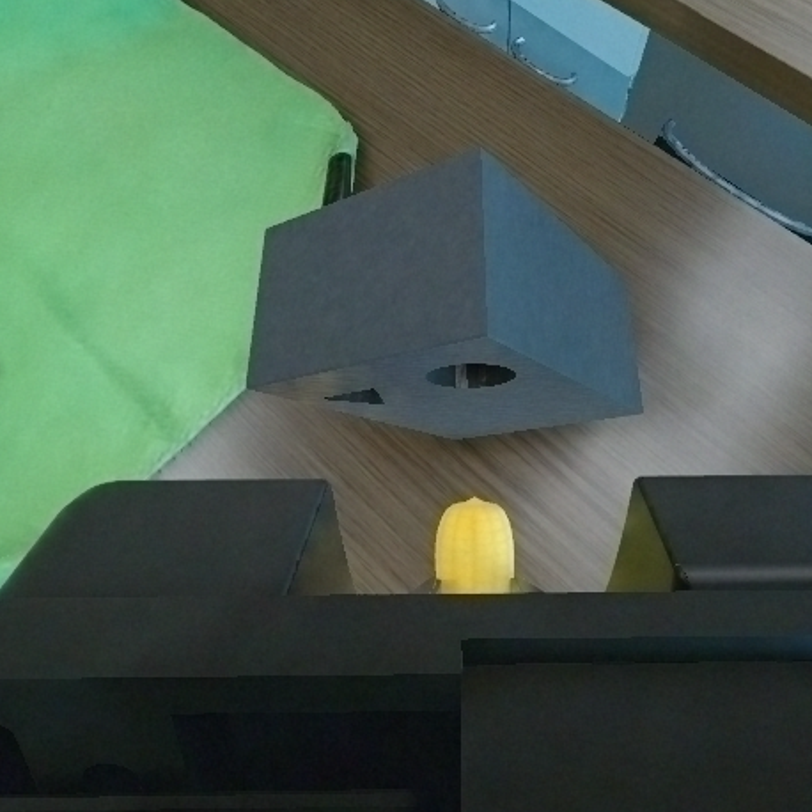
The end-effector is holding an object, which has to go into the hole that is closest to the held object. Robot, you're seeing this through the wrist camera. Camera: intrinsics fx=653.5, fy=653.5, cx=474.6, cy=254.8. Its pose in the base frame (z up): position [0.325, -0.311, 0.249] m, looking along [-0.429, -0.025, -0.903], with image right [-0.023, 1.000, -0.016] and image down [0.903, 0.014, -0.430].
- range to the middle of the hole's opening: 16.6 cm
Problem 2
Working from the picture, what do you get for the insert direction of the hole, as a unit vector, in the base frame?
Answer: [-1.00, -0.05, 0.00]
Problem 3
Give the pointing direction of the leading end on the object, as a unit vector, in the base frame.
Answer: [-0.98, -0.03, 0.21]
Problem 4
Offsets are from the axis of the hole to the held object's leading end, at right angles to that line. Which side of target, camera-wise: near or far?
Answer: Far.
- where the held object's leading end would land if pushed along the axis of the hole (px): [471, 379]
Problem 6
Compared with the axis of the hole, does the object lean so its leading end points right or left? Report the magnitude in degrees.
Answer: right, 1 degree
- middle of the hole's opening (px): [470, 376]
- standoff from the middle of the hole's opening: 28.0 mm
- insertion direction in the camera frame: [-0.03, -0.90, 0.43]
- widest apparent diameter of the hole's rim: 90 px
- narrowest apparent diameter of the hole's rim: 24 px
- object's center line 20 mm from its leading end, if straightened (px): [476, 592]
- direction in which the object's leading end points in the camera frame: [-0.01, -0.97, 0.23]
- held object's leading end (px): [474, 496]
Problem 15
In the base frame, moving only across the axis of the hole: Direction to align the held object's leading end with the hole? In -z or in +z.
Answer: +z
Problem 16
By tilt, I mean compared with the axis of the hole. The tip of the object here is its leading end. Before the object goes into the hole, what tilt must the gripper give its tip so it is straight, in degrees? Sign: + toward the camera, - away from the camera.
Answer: -12°
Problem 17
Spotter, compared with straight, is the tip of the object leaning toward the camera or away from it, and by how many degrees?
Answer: Toward the camera, 12°
